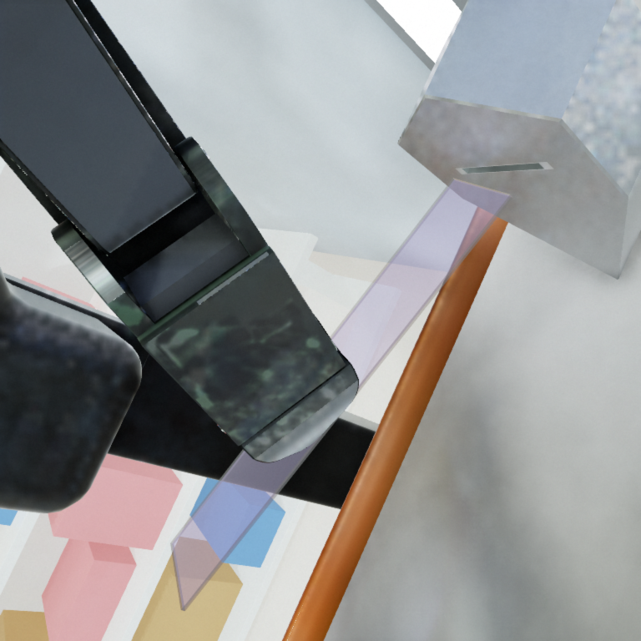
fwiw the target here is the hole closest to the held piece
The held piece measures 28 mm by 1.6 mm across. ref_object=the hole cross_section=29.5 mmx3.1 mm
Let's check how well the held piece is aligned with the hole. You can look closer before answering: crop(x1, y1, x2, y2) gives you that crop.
crop(291, 70, 641, 420)
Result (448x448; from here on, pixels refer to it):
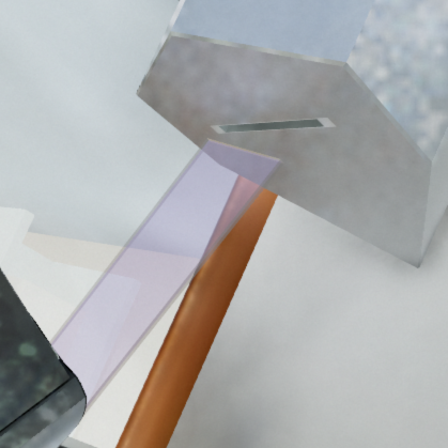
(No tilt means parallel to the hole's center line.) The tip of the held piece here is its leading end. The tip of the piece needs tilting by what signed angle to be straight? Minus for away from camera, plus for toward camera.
-7°
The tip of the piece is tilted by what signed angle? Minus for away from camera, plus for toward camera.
+7°
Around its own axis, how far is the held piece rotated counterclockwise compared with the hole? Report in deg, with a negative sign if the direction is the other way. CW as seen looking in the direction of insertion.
1
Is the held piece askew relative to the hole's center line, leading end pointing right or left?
right
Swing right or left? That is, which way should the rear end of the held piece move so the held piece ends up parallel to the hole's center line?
right
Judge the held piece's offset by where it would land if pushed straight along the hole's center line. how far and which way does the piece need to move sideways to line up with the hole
2.9 mm right
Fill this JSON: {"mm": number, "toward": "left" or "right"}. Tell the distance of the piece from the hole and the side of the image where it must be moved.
{"mm": 2.9, "toward": "right"}
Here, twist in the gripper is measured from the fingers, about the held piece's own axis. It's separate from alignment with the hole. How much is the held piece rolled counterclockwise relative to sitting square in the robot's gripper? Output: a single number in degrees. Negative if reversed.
6
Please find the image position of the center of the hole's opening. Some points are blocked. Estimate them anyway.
(267,126)
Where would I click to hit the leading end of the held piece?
(242,149)
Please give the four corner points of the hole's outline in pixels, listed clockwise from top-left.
(218,125), (317,118), (324,126), (225,132)
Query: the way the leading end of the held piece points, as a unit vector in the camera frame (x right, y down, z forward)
[0.61, -0.79, -0.11]
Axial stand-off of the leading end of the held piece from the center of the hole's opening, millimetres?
7.4 mm
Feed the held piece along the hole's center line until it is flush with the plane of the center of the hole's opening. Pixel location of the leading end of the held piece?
(255,121)
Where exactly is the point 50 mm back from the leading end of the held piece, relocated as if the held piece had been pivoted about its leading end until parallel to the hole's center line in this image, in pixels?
(154,340)
